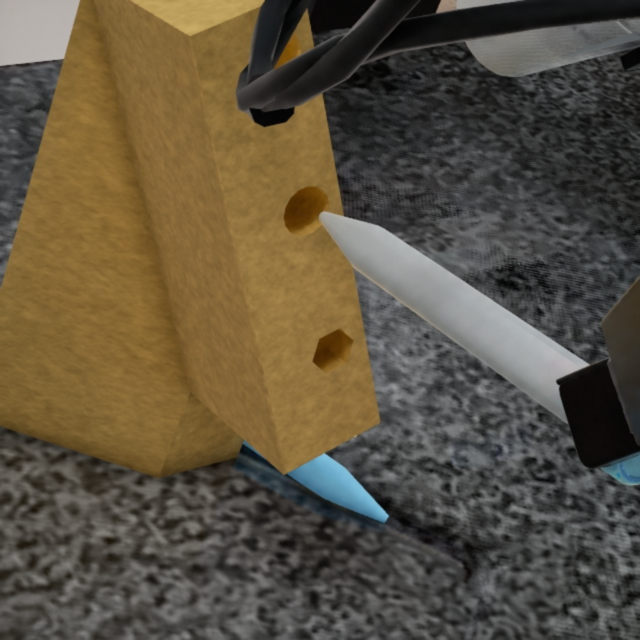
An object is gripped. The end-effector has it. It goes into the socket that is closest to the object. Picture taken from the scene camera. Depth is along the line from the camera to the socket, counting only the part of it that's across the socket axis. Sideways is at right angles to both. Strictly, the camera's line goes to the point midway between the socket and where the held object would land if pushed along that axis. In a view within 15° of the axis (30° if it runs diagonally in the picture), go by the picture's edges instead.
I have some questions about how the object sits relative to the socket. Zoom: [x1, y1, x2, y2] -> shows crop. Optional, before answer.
[260, 140, 440, 320]
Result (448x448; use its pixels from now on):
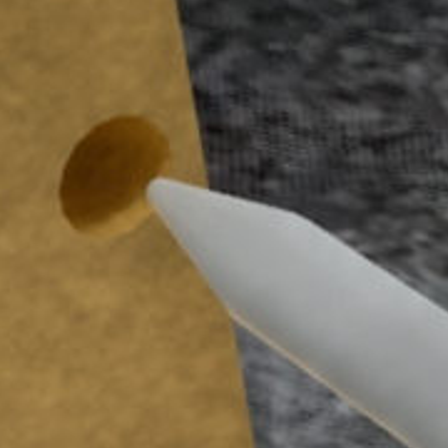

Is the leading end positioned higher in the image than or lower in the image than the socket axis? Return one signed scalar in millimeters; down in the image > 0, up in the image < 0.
-1.4

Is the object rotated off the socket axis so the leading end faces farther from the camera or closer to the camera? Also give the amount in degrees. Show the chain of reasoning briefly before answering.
If it were straight, the object would be seen about 41° from end-on
It's seen about 42° from end-on
Its rear end leans 42 - 41 = 1° farther from the camera, so its leading end points closer to the camera
Answer: Closer, 1 degree

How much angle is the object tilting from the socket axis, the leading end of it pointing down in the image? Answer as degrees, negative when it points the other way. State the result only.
-1

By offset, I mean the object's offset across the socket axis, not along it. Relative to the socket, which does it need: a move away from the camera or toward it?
away
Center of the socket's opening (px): [116, 177]
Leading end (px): [157, 190]
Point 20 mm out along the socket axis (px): [214, 244]
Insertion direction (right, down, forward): [-0.54, -0.41, 0.74]
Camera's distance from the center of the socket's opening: 51.6 cm
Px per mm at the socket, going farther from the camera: 6.8
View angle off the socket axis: 40 degrees
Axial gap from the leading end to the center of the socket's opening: 9.0 mm
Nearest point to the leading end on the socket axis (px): [159, 206]
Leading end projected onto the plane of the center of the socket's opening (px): [113, 160]
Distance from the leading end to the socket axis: 2.2 mm
